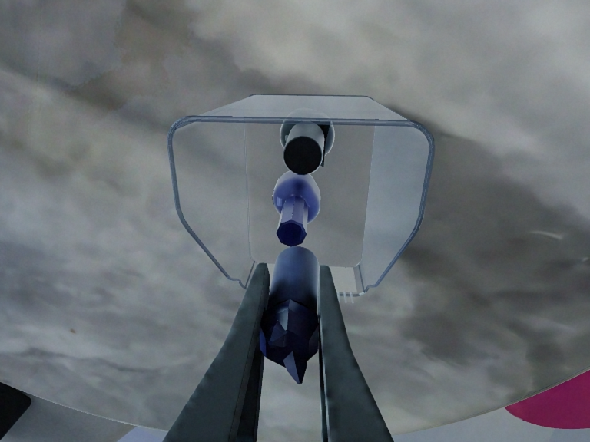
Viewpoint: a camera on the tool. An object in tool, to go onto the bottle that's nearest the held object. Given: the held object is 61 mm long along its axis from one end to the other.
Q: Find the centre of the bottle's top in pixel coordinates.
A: (291, 233)

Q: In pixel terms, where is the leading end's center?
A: (297, 265)

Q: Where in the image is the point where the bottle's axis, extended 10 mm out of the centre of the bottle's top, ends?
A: (289, 242)

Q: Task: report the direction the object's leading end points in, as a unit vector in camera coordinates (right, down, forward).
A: [0.06, -0.37, 0.93]

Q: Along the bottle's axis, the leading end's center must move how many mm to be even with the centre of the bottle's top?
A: 23 mm

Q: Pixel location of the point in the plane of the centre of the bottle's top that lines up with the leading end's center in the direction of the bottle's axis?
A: (299, 242)

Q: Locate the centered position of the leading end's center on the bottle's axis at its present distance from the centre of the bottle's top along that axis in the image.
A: (287, 255)

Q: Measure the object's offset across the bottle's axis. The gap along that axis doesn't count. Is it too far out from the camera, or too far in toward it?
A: Too far out from the camera, 5 mm.

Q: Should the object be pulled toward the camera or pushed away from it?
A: pulled

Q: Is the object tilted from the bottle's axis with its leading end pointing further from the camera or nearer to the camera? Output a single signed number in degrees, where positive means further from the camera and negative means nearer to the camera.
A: 1.5

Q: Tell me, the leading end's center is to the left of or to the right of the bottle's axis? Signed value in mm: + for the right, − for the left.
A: 5
